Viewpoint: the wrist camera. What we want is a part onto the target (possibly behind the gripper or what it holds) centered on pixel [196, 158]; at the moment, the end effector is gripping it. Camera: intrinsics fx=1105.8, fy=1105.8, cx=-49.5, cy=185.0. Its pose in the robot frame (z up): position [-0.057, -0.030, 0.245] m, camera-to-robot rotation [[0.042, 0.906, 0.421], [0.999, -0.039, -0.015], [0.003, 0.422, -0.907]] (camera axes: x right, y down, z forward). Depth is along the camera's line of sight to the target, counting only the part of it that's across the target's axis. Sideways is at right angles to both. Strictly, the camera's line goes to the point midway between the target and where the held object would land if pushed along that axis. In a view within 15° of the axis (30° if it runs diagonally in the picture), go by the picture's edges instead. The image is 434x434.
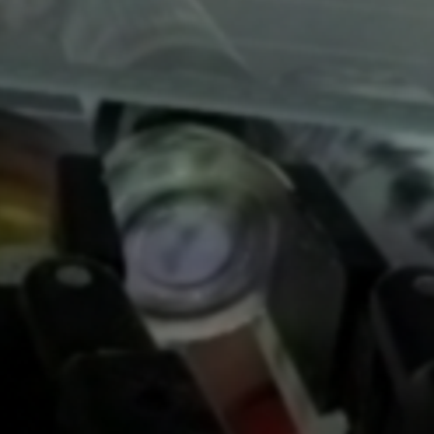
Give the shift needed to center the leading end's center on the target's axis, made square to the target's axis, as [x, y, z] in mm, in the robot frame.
[-6.4, 3.8, 0.0]
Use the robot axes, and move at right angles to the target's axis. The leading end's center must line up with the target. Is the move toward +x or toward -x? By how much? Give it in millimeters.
6.4 mm -x
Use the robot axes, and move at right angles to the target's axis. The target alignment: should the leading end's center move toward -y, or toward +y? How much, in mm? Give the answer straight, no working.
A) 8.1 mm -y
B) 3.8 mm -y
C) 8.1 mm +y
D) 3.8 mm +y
D
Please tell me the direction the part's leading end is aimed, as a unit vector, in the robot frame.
[-0.13, 0.03, -0.99]
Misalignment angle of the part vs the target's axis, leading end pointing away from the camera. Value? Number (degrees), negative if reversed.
-6
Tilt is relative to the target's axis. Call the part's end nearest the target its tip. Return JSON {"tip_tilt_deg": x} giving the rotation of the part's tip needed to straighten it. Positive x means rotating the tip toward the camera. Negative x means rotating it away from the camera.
{"tip_tilt_deg": -6}
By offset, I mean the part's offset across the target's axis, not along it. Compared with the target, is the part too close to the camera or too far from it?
Too far
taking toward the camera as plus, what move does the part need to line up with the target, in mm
+4.2 mm
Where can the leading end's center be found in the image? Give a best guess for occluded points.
(172, 201)
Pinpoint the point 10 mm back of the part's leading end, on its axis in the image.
(182, 238)
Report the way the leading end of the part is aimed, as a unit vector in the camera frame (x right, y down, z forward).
[0.02, -0.54, 0.84]
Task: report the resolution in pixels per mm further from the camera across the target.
5.7
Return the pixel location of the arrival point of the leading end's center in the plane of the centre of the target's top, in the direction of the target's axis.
(170, 196)
